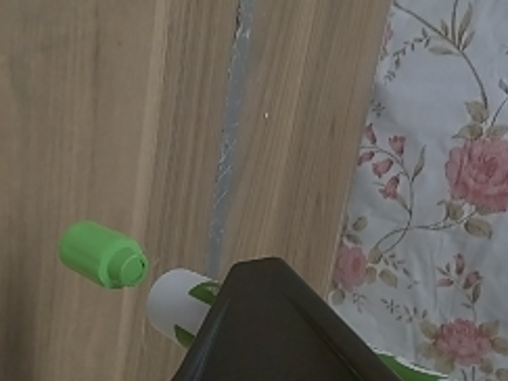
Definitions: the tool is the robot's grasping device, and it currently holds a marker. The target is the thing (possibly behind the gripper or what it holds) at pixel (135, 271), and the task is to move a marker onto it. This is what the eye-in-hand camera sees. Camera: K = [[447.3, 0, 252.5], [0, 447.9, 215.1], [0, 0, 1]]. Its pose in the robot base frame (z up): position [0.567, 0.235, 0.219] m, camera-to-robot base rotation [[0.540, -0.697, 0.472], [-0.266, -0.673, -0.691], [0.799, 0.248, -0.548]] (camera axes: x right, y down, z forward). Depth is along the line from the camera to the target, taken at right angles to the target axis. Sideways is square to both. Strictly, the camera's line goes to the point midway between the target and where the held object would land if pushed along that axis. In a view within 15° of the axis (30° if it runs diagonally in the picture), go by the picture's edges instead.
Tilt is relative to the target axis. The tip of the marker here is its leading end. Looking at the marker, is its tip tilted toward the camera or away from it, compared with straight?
away
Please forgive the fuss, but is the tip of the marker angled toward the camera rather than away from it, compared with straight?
No
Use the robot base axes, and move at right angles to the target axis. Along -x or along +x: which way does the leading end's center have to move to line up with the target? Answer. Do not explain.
+x
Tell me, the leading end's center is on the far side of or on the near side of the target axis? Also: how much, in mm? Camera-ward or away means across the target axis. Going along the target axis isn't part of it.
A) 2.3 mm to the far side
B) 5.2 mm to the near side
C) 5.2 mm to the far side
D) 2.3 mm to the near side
B
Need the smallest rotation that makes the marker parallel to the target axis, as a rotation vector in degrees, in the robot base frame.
[14, 5, 0]
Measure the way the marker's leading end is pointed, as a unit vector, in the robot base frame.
[0.09, -0.25, -0.96]
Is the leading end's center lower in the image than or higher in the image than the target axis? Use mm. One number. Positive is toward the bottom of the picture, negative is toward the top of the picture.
2.4
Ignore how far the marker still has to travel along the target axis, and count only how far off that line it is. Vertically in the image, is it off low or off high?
Low
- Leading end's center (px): [174, 300]
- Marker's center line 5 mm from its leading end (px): [185, 305]
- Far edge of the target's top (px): [146, 276]
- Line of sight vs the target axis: 46 deg
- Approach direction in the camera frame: [-0.80, -0.25, 0.55]
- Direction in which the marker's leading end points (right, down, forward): [-0.65, -0.14, 0.74]
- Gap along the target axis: 22.6 mm
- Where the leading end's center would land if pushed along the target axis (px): [120, 273]
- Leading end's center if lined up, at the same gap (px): [189, 297]
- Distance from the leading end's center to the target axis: 5.8 mm
